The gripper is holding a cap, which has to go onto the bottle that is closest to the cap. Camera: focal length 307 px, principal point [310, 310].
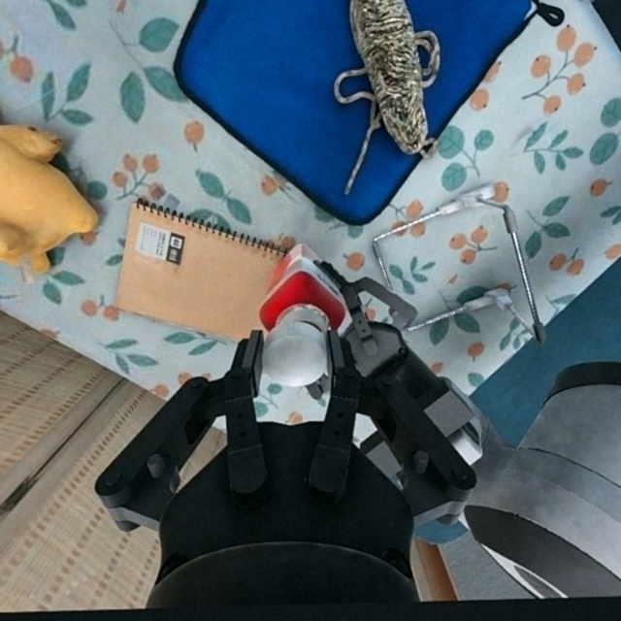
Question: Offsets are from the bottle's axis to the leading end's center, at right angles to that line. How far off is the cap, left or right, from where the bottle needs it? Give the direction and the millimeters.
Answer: 5.2 mm left
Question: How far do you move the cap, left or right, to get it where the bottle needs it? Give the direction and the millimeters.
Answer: 5.2 mm right
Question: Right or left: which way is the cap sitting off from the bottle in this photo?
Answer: left
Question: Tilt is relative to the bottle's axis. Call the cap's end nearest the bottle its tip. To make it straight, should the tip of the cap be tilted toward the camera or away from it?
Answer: The tip should be tilted 10° away from the camera.
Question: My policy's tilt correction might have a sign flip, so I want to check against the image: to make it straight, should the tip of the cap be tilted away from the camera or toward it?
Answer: The tip should be tilted away from the camera.
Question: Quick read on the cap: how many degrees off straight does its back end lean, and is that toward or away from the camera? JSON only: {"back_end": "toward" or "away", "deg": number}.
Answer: {"back_end": "away", "deg": 10}
